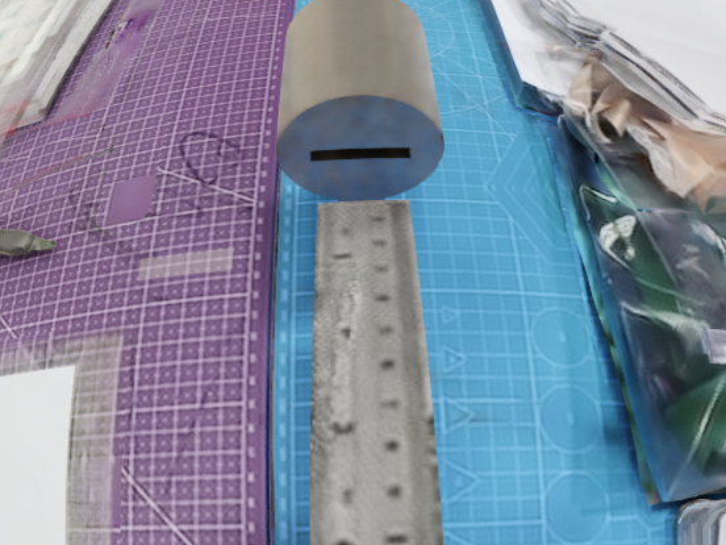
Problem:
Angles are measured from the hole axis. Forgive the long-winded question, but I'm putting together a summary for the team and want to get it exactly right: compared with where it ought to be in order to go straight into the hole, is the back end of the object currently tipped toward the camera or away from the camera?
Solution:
Toward

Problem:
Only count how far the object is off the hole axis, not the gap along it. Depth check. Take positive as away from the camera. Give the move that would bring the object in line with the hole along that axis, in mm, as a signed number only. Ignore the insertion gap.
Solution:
-4.1
